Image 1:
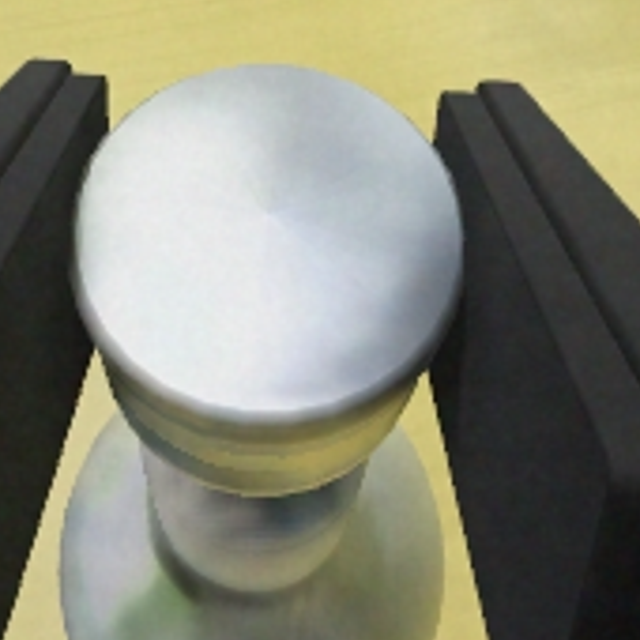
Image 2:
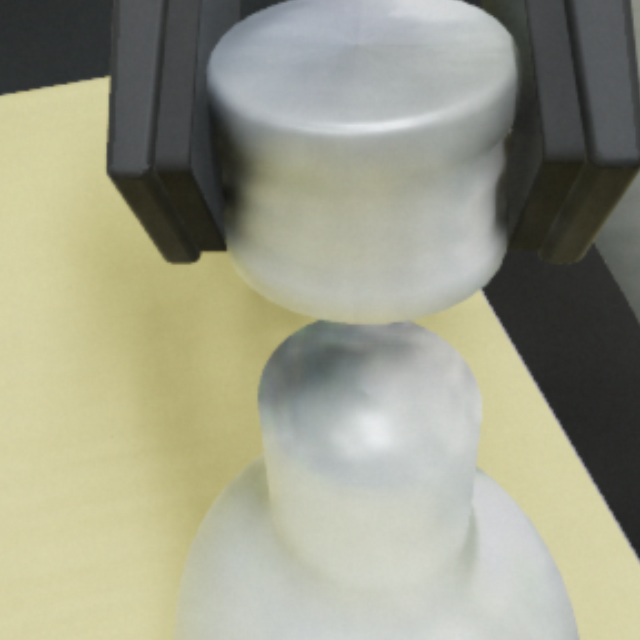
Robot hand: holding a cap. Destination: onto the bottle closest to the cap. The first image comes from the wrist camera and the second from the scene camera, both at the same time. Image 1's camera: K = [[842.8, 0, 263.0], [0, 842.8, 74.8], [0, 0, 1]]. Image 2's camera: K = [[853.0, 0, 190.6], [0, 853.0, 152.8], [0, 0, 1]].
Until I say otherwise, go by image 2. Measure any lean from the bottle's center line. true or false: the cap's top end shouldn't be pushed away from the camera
true
